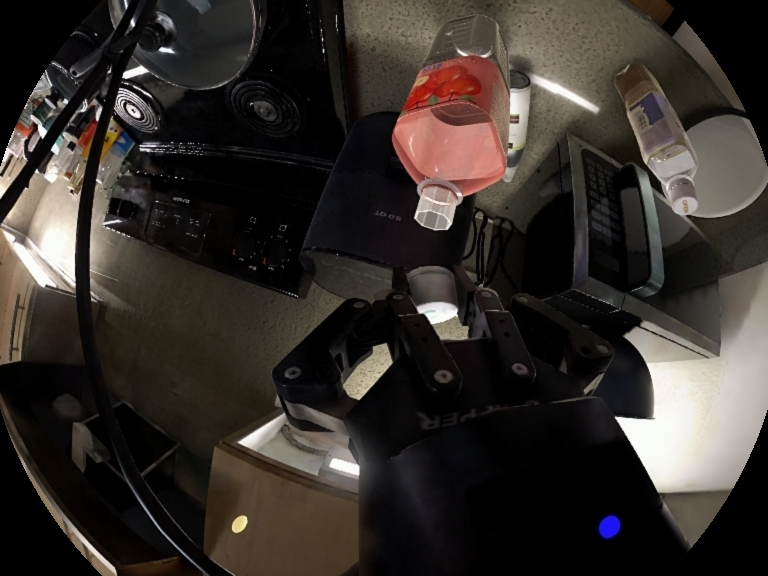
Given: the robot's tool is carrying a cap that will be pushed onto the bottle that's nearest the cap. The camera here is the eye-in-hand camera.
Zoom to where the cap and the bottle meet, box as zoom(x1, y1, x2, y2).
zoom(350, 180, 520, 350)
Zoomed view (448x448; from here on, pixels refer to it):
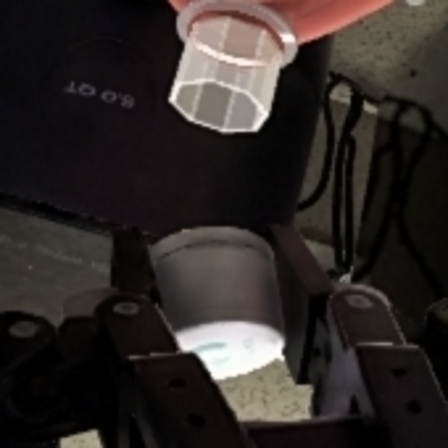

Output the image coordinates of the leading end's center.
[206, 263]

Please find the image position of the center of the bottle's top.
[217, 107]

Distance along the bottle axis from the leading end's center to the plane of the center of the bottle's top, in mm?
41 mm

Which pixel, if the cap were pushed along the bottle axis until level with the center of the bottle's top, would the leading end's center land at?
[244, 112]

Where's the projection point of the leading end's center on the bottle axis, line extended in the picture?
[178, 257]

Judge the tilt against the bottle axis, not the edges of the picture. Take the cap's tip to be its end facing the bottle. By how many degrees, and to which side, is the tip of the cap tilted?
19.0° to the left

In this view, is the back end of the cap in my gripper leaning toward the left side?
No

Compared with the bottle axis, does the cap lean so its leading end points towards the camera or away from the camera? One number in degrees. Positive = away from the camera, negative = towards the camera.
17.2

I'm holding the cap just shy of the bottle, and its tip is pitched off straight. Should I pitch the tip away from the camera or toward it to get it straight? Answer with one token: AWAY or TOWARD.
TOWARD

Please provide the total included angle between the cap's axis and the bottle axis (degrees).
25.4
